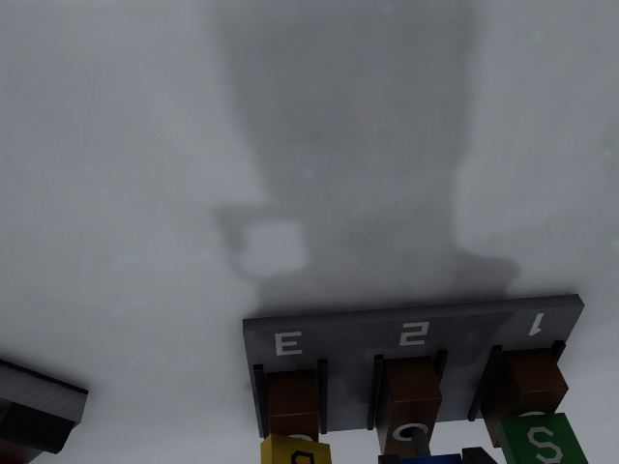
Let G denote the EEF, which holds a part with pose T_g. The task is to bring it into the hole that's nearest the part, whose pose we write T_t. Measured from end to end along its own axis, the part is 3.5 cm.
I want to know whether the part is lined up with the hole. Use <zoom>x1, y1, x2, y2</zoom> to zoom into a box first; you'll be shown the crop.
<zoom>360, 364, 460, 464</zoom>
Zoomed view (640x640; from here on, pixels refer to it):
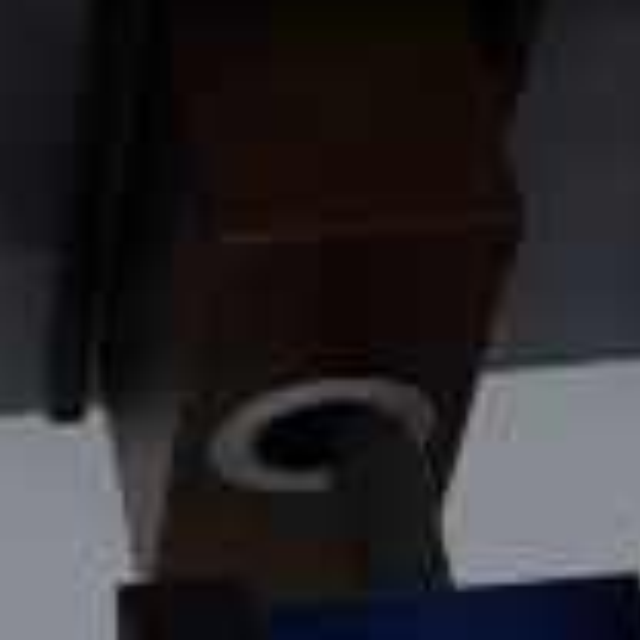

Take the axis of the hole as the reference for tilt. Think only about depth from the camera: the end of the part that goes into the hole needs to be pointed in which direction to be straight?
Away from the camera

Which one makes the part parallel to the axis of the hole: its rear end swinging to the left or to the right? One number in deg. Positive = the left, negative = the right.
-2

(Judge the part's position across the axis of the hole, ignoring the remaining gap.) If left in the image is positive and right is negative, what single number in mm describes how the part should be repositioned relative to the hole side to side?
+3 mm

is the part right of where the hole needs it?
yes

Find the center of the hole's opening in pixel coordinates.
(322, 436)

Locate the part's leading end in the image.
(367, 423)

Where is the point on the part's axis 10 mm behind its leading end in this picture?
(403, 595)

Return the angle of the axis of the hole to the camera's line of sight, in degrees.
64

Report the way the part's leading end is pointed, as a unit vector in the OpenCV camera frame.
[-0.08, -0.76, 0.64]

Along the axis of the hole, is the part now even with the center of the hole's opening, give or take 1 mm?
yes

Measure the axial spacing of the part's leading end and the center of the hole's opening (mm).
1

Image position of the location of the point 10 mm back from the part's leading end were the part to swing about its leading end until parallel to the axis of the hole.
(407, 586)

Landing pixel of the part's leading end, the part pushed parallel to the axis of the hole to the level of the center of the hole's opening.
(365, 413)
